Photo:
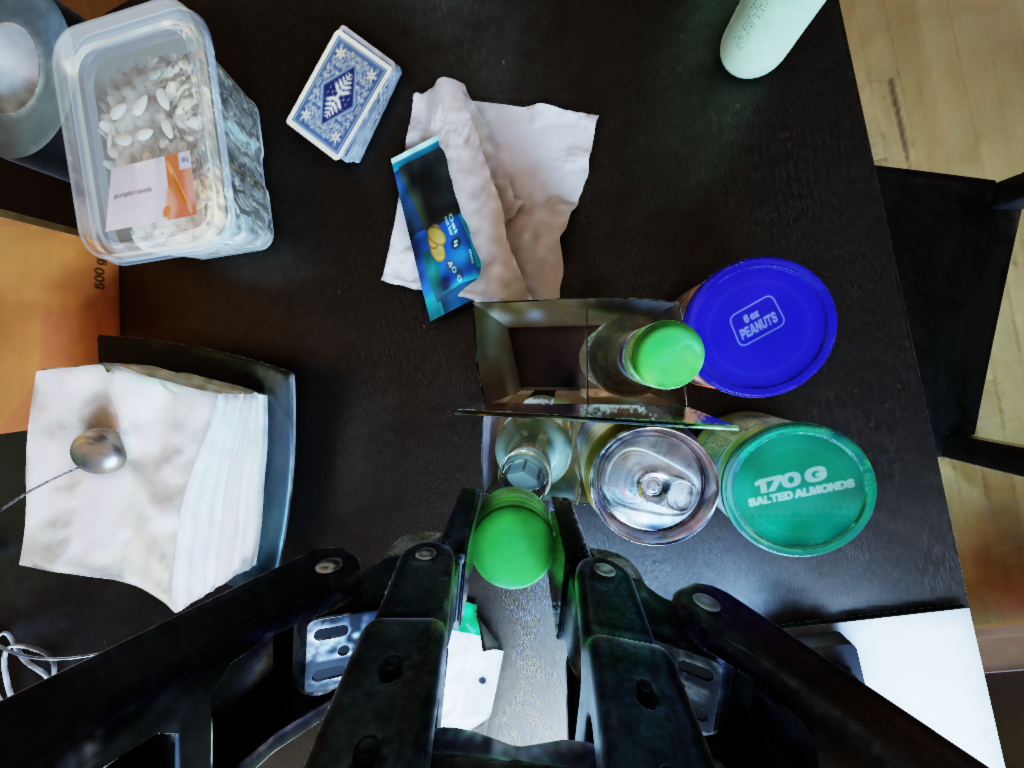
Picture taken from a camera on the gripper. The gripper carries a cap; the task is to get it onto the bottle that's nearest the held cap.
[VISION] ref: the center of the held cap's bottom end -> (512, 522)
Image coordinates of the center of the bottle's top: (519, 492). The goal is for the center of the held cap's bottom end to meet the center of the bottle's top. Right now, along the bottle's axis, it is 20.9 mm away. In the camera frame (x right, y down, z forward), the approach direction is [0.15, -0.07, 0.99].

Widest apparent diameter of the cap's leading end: 73 px
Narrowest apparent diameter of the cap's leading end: 73 px
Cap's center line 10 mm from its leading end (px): (512, 535)
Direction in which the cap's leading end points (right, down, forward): [0.00, 0.00, 1.00]
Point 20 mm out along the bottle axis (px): (512, 515)
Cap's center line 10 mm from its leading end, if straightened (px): (508, 538)
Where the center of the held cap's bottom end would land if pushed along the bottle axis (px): (520, 497)
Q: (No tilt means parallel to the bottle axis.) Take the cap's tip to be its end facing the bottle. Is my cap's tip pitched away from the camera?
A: Yes.
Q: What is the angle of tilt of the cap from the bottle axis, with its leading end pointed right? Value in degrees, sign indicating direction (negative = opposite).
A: -7.0
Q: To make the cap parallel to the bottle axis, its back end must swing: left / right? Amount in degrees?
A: Left, 7.0°
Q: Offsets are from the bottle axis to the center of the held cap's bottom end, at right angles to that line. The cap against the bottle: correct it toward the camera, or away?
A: toward the camera
